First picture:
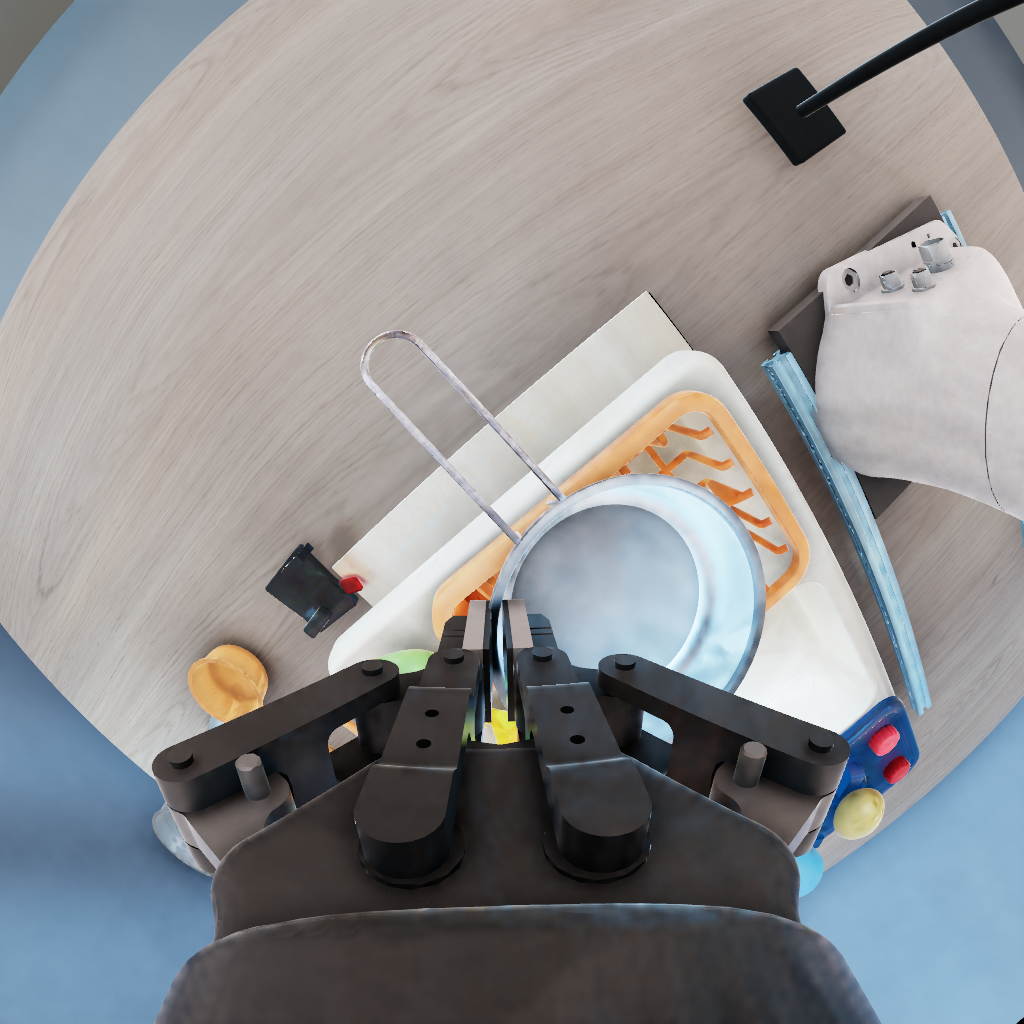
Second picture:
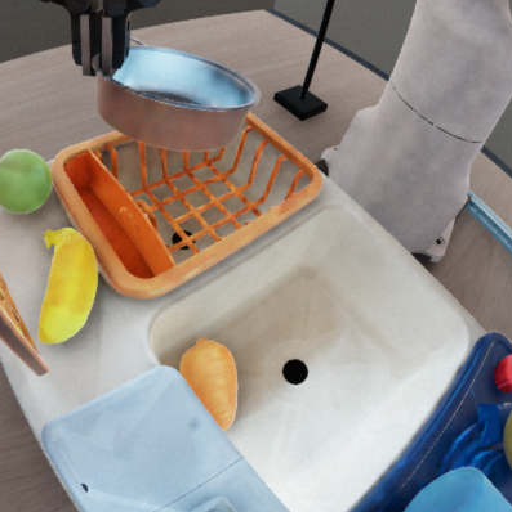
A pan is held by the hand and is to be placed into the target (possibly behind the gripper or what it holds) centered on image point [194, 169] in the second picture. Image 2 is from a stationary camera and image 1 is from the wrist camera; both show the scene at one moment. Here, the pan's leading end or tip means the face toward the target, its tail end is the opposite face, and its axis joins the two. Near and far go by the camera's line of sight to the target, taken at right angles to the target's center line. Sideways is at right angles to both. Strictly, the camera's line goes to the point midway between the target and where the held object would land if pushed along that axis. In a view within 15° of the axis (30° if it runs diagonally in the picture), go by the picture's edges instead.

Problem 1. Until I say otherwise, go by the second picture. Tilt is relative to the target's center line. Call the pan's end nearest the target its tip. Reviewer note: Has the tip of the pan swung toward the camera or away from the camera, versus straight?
The tip has swung 12° toward the camera.

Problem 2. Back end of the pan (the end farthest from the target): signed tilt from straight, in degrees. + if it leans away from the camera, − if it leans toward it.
12°

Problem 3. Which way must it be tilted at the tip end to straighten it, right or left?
right

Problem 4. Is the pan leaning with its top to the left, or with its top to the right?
Top to the right

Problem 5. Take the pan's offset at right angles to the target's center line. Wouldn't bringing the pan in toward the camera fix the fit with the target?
Yes
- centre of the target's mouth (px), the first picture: (639, 595)
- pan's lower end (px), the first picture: (610, 605)
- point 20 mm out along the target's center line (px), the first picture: (652, 618)
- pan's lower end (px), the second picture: (167, 116)
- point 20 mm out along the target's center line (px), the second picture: (198, 145)
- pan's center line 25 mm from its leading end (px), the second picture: (176, 78)
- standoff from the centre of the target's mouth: 29.2 mm
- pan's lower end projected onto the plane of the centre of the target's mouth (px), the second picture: (164, 151)
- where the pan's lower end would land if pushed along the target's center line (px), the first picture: (595, 571)
